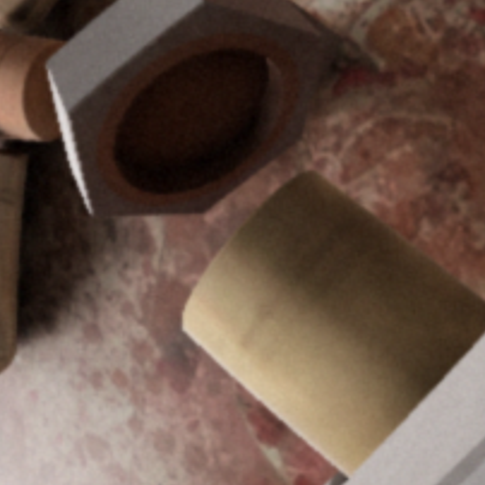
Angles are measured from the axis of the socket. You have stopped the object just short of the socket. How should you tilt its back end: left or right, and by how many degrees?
Left, 17.2°

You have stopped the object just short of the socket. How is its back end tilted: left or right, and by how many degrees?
Right, 17.2°

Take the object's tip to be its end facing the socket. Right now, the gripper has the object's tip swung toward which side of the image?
Left

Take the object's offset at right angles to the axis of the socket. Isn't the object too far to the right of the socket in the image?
No

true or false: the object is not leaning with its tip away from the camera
true

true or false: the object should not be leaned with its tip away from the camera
false
